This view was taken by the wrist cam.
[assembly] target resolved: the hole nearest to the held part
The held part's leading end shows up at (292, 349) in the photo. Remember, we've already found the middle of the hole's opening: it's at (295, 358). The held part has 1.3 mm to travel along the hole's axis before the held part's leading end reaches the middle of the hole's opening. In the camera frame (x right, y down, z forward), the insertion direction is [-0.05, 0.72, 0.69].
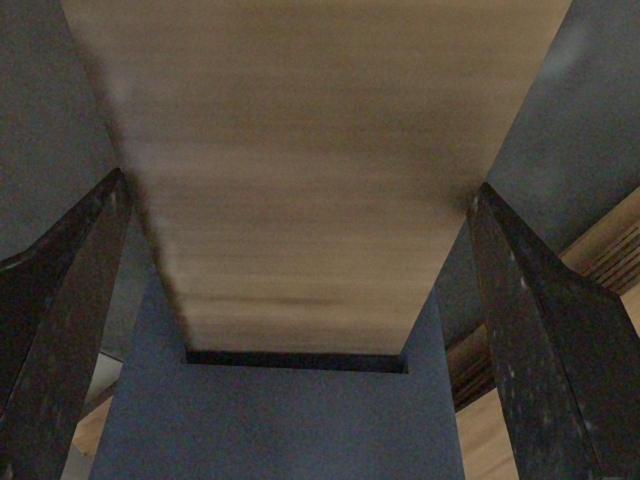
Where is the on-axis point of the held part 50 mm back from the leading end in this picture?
(299, 269)
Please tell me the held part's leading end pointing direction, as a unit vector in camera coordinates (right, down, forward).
[-0.07, 0.52, 0.85]
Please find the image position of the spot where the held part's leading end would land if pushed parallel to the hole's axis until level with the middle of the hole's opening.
(292, 352)
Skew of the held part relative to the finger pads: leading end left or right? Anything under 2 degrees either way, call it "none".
none
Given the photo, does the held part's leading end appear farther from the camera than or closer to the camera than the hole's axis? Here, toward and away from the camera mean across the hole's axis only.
Farther
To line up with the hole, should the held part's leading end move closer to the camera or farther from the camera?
Closer
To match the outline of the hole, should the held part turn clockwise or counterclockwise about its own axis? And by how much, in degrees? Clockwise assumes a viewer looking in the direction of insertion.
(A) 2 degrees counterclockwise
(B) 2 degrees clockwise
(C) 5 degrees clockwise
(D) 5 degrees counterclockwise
B
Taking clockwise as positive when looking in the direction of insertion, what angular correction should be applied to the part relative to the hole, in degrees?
2°
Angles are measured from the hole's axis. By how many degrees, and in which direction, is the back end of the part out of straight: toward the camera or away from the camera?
15°, toward the camera
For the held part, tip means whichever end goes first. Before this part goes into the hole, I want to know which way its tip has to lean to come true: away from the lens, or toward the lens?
Toward the lens
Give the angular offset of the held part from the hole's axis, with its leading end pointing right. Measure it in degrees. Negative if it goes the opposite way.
-1
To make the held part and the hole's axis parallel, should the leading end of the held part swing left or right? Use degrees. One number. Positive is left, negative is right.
-1
